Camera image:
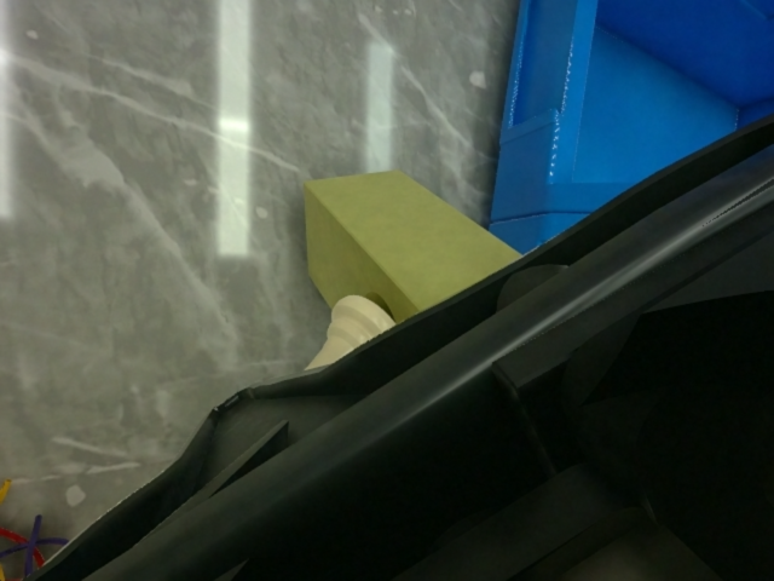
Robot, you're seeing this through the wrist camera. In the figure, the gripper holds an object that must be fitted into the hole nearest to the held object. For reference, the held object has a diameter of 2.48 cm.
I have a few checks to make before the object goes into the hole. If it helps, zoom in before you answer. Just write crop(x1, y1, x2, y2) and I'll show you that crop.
crop(260, 200, 470, 410)
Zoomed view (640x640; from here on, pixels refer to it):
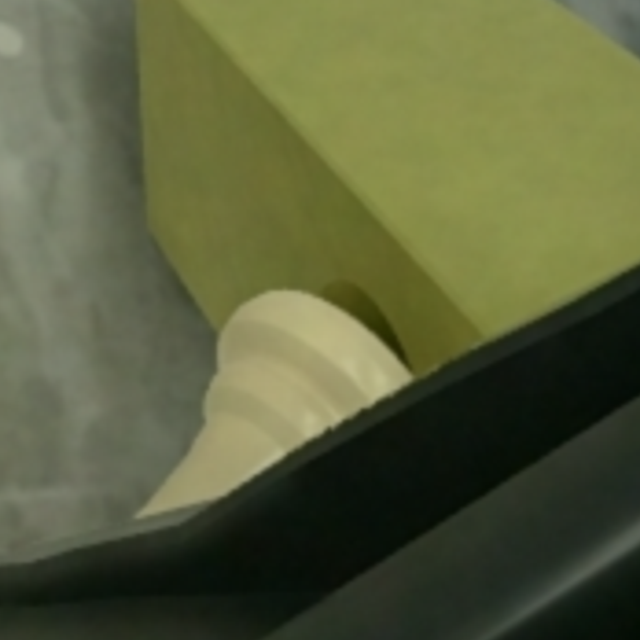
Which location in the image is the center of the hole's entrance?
(367, 411)
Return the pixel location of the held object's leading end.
(346, 396)
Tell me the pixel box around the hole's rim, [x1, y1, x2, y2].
[311, 280, 434, 544]
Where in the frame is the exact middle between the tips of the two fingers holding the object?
(92, 614)
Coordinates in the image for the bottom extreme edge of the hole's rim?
(405, 544)
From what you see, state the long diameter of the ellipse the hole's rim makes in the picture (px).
274
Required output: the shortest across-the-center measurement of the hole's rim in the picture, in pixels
101
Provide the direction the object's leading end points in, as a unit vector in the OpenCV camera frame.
[0.64, -0.56, 0.52]
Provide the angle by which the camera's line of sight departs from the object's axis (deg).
63
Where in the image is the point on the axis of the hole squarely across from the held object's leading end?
(310, 428)
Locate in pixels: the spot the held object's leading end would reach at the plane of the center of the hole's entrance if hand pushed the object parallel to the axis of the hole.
(408, 379)
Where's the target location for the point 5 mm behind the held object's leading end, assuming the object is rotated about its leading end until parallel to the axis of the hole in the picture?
(296, 411)
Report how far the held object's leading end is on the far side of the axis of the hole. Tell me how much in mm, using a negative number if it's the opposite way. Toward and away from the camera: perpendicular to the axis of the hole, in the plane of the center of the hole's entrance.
-12
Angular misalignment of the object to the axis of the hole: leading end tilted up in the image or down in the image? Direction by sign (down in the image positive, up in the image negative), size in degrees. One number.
-24
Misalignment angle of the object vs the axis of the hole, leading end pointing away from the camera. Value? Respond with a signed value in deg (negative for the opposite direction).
8
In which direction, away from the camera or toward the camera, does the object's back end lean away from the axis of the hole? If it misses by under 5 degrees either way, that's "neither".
Toward
